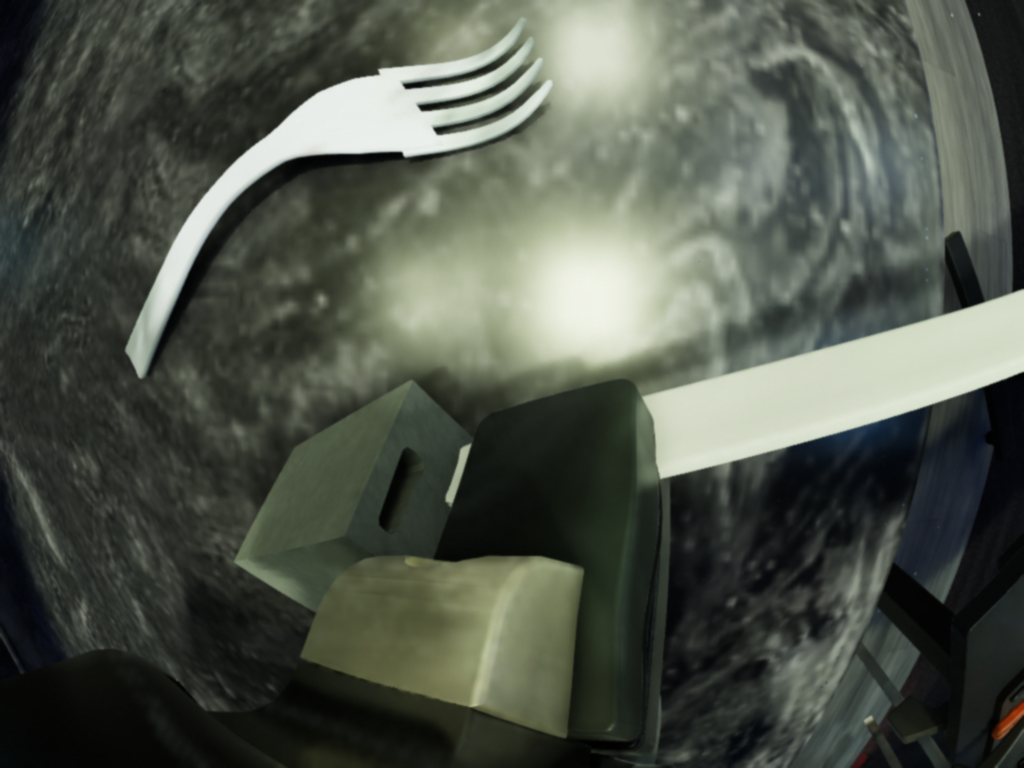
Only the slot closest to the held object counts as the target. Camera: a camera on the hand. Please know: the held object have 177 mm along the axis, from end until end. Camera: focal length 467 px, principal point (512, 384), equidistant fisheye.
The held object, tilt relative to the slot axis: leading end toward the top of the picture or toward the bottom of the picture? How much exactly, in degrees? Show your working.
Leading end at (459, 478)
50 mm back along its center line: (836, 392)
If it were straight, that would be at (823, 336)
The difference has a component of 58.2 px toward the bottom of the picture
At about 9.44 px/mm, that's 58.2 / 9.44 = 6.2 mm
Its back end leans asin(6.2 / 50) = 7° that way, so its leading end points toward the top of the picture
Final answer: Up, 7°
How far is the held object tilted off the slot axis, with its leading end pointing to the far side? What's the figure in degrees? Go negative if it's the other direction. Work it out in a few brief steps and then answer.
If it were straight, the held object would be seen about 50° from end-on
It's seen about 53° from end-on
Its back end leans 53 - 50 = 3° to the far side, so its leading end points to the near side
Final answer: -3
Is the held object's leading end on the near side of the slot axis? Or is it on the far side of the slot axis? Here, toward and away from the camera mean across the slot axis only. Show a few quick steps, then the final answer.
Leading end at (459, 478), slot at (402, 490)
Gap along the axis ≈ 5.4 mm
Pushed straight in, it lands at (433, 487)
Its miss has a component of 30.0 px to the far side
Scale that way ≈ 4.88 px/mm
Offset = 30.0 / 4.88 = 6.1 mm
Final answer: Far side
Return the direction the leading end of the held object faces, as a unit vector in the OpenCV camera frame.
[-0.85, 0.25, 0.46]
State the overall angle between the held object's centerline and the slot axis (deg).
8°
